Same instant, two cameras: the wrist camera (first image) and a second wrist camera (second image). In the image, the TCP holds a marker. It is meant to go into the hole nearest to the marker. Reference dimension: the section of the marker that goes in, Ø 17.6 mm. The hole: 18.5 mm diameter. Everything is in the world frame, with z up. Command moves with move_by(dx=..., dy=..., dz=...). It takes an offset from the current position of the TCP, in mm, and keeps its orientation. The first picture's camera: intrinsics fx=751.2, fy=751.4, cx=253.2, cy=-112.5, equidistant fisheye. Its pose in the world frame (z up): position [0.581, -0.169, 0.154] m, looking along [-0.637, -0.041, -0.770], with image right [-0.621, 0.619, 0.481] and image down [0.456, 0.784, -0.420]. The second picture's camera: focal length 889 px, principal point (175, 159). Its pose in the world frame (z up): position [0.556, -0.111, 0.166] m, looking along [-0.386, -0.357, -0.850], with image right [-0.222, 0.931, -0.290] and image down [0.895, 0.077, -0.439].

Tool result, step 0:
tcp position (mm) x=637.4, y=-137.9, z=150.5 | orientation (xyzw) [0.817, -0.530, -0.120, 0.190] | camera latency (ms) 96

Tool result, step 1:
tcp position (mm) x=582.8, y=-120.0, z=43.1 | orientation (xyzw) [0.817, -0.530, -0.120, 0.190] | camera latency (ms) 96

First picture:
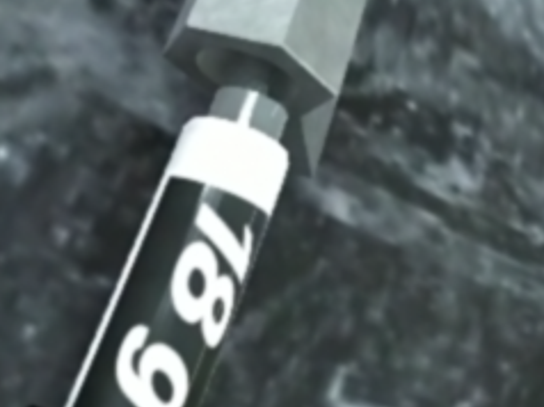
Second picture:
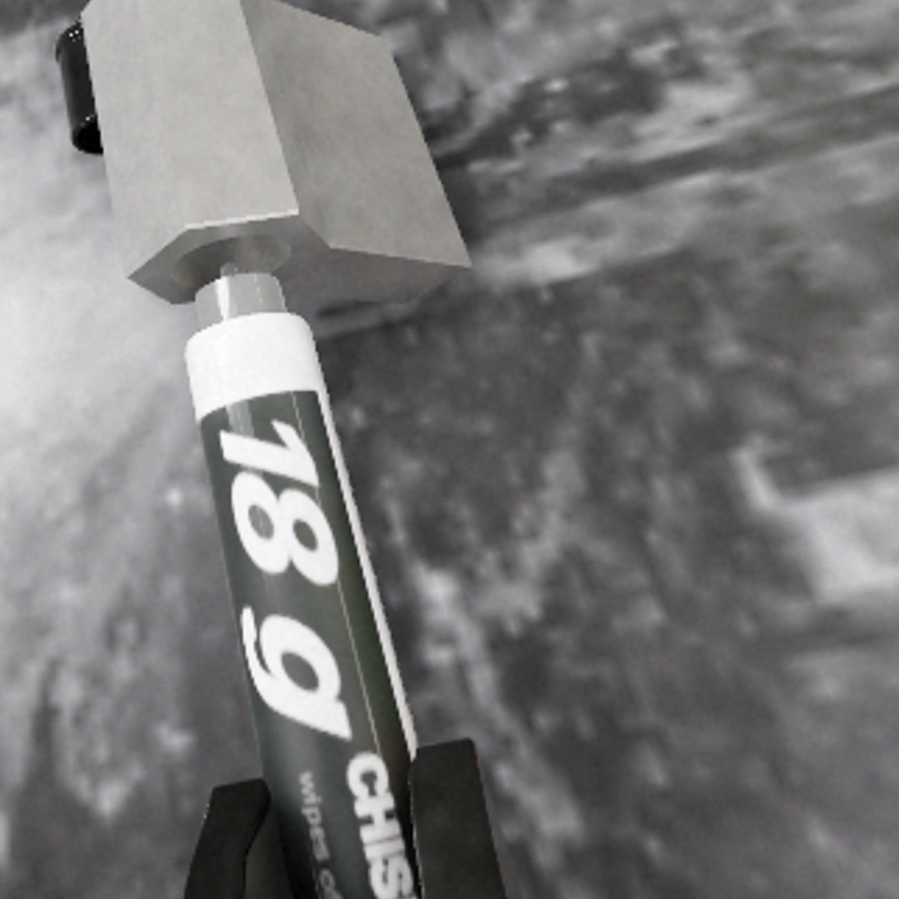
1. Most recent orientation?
[0.817, -0.530, -0.120, 0.190]
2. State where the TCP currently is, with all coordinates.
x=582.8, y=-120.0, z=43.1
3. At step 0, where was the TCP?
x=637.4, y=-137.9, z=150.5
